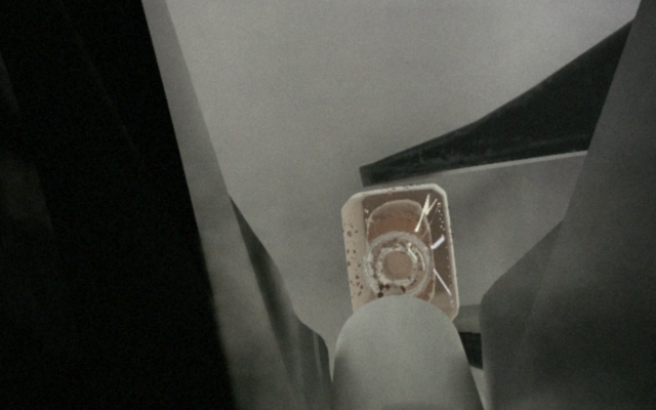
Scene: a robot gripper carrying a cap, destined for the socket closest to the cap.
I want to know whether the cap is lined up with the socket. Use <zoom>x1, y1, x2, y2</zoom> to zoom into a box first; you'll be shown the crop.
<zoom>300, 210, 450, 360</zoom>
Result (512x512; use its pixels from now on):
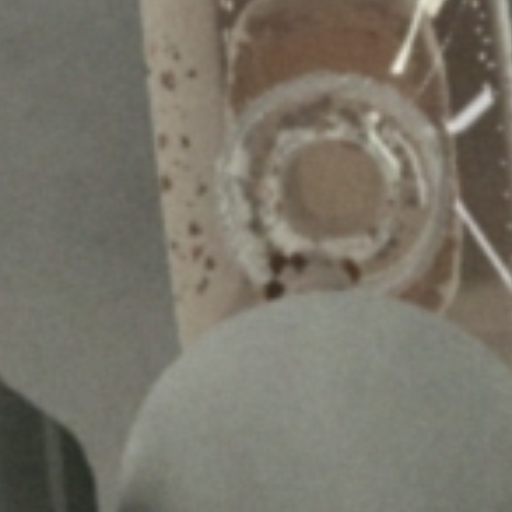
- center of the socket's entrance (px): (327, 201)
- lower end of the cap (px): (309, 287)
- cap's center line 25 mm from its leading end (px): (334, 506)
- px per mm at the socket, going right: 20.3
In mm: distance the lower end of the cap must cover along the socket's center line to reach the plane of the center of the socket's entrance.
Unclear from nearly end-on: probably 7 to 21 mm. A look from the side would settle it.
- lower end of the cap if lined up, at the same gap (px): (298, 247)
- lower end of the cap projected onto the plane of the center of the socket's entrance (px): (336, 236)
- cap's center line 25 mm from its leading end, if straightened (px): (253, 393)
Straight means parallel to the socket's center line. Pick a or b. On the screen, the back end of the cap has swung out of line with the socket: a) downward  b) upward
a
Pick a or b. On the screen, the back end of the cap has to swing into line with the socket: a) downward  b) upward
b
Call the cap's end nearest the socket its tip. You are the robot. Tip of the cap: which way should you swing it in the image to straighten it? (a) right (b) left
a
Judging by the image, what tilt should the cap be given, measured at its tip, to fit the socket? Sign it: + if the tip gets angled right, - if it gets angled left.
6°
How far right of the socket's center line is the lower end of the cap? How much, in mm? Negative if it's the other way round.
0
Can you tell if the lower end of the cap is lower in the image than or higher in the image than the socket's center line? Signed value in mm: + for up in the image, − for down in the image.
-2
